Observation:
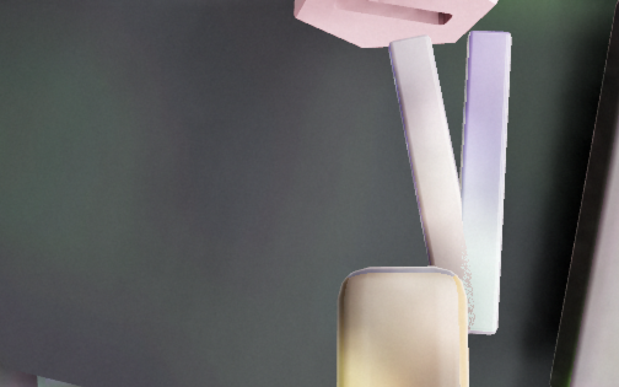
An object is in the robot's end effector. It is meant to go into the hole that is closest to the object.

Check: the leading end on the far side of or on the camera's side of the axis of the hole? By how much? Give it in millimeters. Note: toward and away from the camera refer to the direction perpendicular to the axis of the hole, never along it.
10.9 mm to the camera's side

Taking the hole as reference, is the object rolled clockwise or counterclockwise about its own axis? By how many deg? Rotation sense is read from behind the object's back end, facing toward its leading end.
21 degrees counterclockwise

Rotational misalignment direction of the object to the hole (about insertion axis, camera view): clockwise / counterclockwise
counterclockwise

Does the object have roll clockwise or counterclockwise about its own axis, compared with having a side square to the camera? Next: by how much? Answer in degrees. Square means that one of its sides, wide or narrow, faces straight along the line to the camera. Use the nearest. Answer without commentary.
2 degrees clockwise

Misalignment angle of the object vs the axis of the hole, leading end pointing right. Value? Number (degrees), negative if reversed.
-1

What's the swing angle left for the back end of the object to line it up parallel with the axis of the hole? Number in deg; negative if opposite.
1

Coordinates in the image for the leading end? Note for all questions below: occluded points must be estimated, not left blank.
[449, 33]

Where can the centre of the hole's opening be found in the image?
[393, 11]

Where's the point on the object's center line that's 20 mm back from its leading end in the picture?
[451, 171]

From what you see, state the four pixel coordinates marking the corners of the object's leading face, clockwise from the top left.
[389, 30], [511, 27], [509, 36], [390, 39]

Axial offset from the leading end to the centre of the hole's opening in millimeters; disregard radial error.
8.2 mm
